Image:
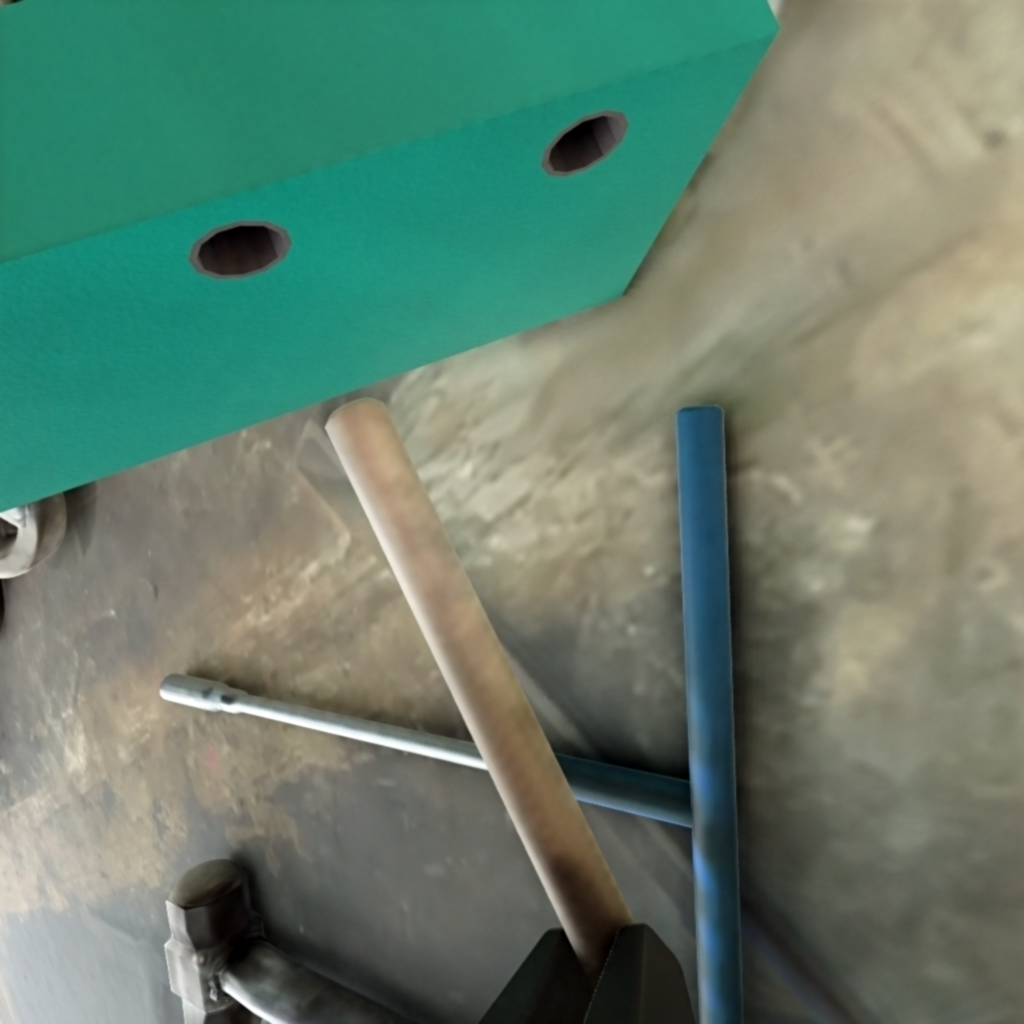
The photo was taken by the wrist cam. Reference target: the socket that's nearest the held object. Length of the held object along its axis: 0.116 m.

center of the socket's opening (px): [241, 251]
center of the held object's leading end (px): [351, 409]
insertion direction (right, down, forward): [-0.37, -0.92, 0.08]
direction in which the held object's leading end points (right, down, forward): [-0.44, -0.89, 0.07]
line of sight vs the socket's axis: 59 degrees
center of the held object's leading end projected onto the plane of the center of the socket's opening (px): [285, 238]
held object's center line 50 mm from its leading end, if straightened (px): [467, 709]
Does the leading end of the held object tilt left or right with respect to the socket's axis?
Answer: left
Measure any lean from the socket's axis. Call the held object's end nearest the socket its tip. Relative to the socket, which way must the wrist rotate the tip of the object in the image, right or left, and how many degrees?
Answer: Right, 4 degrees
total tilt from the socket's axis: 4 degrees
